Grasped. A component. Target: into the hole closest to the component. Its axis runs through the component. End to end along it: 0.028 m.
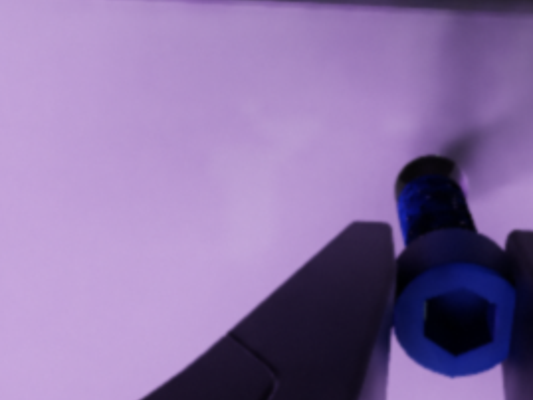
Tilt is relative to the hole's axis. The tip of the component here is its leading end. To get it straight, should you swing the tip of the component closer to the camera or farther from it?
farther

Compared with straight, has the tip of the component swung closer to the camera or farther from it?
closer

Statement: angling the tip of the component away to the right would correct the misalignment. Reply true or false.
false
